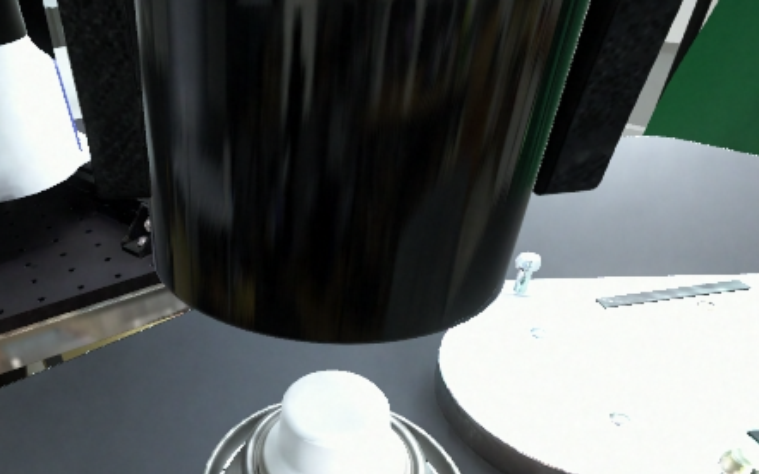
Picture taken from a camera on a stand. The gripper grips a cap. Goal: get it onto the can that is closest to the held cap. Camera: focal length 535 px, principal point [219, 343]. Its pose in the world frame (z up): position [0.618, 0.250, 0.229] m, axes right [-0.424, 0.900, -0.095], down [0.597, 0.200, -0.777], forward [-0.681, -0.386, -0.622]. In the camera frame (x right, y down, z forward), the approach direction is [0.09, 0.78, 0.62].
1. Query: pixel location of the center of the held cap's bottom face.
[321, 247]
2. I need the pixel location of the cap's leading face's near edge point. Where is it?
[315, 344]
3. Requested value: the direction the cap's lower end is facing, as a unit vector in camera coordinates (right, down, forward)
[0.02, 0.81, 0.59]
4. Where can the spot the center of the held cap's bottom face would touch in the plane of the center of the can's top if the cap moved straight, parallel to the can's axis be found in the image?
[318, 350]
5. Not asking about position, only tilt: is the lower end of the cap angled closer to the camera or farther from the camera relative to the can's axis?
closer
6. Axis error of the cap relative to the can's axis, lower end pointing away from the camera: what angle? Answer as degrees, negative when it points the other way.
-4
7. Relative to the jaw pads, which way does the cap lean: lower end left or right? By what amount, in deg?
1° left
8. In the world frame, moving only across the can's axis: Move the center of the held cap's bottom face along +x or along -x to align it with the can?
+x
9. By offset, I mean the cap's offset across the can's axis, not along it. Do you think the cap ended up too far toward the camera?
No
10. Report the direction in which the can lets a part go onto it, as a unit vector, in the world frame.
[0.00, 0.00, -1.00]
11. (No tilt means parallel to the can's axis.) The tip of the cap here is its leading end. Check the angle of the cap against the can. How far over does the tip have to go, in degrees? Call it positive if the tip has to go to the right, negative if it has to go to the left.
+4°
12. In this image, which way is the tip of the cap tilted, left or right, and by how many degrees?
Left, 4 degrees
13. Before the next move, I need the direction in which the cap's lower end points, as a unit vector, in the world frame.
[0.08, -0.05, -1.00]
